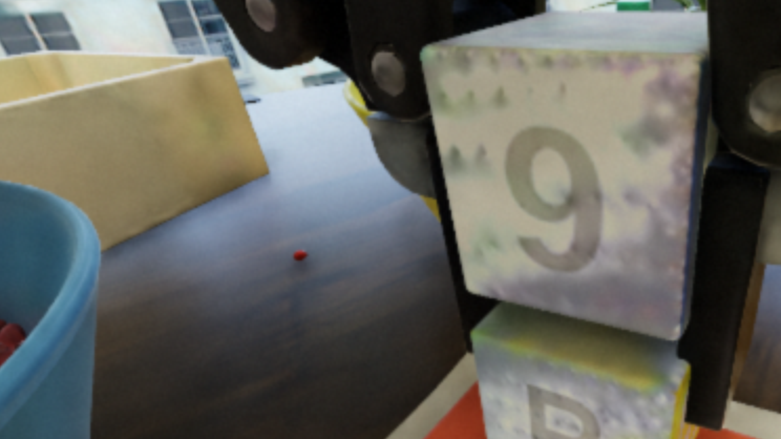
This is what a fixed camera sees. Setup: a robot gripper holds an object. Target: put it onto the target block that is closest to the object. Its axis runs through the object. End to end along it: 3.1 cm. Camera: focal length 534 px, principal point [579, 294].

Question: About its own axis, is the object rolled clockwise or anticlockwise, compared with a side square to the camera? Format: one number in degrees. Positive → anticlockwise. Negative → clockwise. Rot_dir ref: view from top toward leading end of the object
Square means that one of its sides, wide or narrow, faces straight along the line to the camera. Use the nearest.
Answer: -22.8
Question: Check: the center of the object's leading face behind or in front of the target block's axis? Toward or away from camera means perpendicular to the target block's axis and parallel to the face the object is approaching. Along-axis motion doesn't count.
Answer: behind
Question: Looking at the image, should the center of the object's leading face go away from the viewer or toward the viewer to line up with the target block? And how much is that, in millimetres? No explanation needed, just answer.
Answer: toward, 2.3 mm
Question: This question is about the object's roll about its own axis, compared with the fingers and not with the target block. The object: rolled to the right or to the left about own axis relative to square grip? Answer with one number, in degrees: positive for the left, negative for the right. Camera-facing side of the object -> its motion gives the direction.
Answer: -0.4
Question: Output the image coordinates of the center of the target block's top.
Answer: [608, 299]
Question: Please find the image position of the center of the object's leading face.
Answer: [608, 262]
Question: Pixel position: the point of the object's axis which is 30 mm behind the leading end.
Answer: [605, 33]
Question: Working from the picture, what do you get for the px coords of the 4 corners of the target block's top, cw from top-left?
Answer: [465, 330], [563, 237], [732, 271], [677, 394]
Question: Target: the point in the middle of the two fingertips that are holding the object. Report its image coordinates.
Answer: [610, 354]
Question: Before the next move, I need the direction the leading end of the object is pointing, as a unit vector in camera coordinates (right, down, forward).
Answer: [0.04, 0.83, 0.56]
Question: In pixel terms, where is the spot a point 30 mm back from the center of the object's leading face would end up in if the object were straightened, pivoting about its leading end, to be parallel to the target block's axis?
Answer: [610, 33]
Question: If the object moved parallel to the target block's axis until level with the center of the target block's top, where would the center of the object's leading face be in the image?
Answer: [608, 290]
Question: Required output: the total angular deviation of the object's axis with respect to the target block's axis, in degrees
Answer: 1.0 degrees
